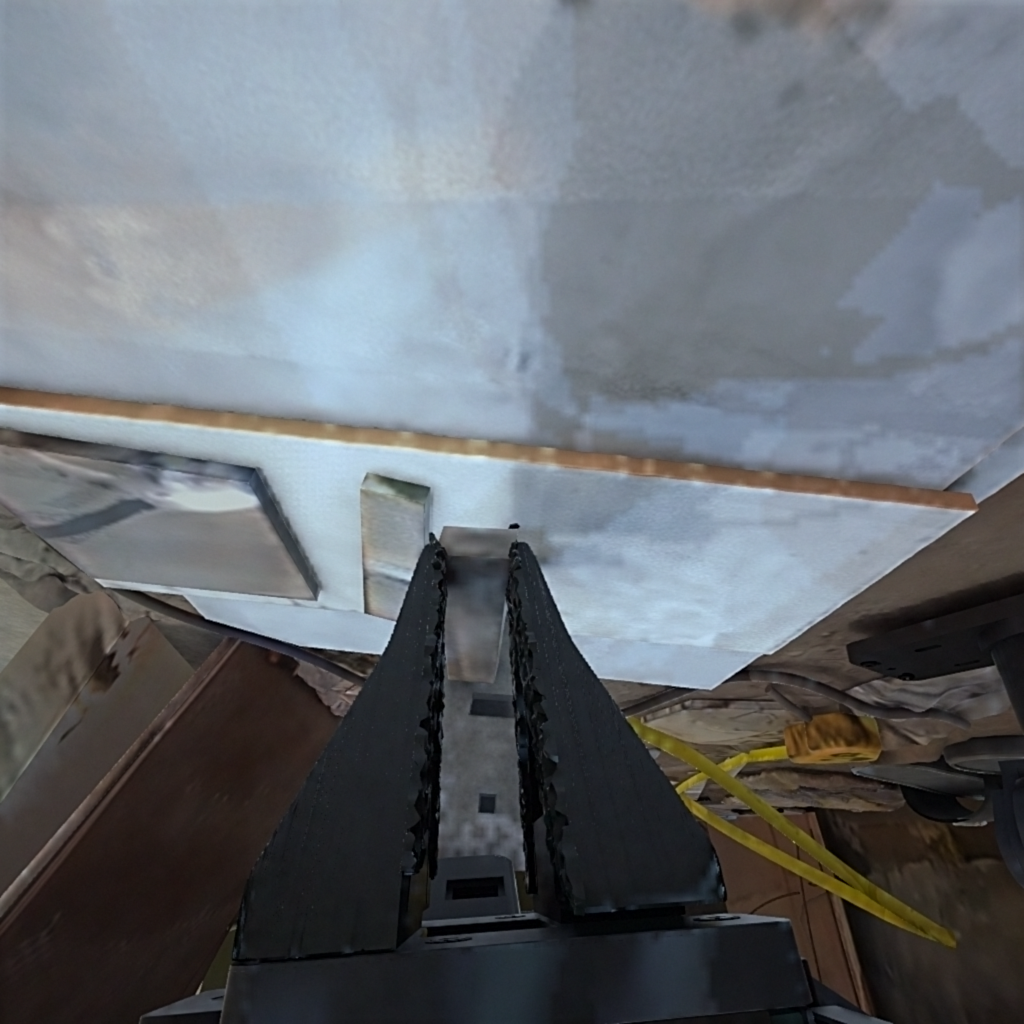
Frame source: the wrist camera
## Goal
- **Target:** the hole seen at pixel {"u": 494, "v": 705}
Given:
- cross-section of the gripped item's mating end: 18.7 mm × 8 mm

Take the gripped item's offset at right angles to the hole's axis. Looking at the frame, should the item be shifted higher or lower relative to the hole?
Lower

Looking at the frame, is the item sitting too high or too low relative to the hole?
Too high

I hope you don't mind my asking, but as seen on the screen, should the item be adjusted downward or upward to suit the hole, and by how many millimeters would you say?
Downward, 11.3 mm

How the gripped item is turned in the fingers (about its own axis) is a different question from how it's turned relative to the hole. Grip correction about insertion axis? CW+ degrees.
-9°

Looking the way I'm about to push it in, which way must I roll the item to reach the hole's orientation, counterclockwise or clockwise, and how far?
Counterclockwise, 3°.

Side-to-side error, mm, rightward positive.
-8.6 mm
